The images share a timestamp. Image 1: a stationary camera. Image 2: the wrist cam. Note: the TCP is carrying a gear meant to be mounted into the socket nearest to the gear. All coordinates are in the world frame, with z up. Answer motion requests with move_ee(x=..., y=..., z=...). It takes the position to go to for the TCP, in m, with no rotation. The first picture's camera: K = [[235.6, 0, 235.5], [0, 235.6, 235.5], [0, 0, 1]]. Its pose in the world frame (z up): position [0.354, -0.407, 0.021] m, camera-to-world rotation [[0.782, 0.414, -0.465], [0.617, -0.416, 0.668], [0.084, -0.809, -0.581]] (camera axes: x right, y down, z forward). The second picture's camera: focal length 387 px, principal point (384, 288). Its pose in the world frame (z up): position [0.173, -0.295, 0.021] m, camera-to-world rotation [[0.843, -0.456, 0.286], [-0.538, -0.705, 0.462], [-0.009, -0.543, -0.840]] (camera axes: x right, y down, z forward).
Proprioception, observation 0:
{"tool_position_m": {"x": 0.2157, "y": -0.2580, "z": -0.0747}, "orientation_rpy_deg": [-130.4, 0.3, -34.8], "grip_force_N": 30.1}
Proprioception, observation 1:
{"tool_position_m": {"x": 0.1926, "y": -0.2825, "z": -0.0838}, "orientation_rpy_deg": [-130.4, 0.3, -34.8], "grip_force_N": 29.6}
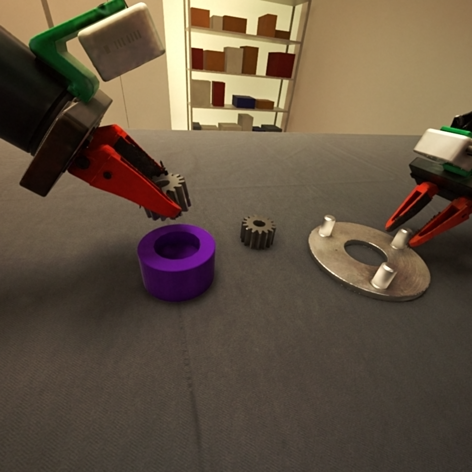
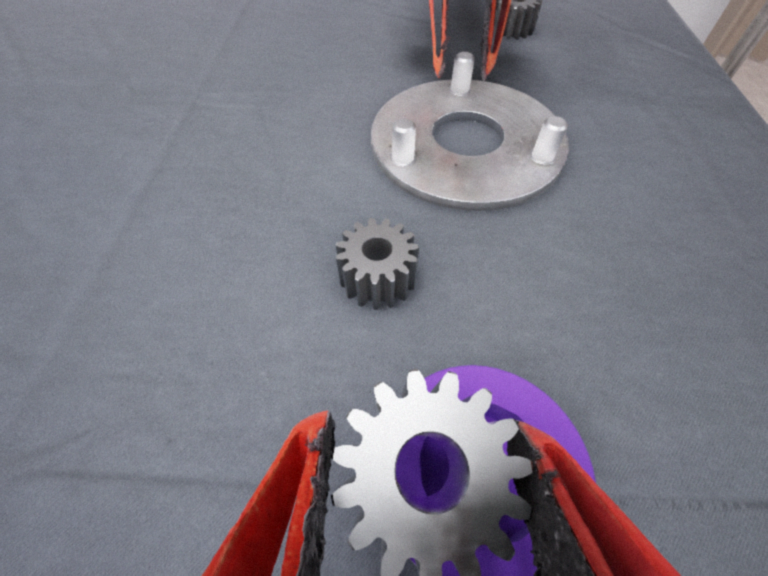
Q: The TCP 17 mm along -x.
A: move_ee(x=0.1756, y=-0.2825, z=-0.0838)
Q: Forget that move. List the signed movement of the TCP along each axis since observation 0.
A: {"x": -0.0231, "y": -0.0245, "z": -0.0091}
